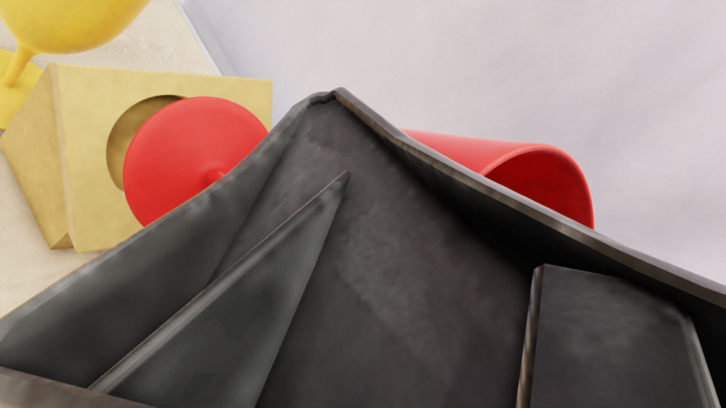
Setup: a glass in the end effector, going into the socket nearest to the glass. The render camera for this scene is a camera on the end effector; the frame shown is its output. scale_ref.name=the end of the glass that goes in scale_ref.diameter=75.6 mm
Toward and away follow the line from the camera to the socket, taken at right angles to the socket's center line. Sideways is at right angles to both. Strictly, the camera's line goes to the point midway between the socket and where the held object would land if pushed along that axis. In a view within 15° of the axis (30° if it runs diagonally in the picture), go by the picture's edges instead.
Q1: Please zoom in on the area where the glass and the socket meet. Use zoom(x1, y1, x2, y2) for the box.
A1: zoom(0, 0, 360, 360)
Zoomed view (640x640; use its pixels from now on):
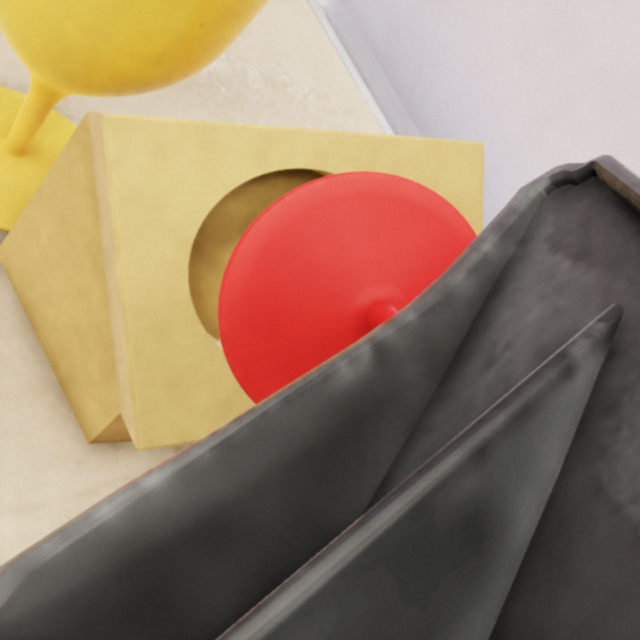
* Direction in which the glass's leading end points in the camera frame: [-0.64, -0.26, 0.72]
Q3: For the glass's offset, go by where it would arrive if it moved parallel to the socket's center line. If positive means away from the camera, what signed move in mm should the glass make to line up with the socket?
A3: +9.8 mm
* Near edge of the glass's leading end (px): (237, 239)
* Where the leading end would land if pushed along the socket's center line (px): (283, 264)
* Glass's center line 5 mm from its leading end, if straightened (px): (374, 314)
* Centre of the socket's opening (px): (309, 277)
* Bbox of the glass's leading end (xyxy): [216, 172, 488, 438]
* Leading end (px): (367, 310)
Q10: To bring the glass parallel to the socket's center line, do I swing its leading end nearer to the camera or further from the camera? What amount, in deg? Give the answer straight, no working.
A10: 1.4° further
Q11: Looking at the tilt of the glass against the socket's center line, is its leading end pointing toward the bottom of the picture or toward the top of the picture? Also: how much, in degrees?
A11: 0.0°
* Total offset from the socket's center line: 9.9 mm
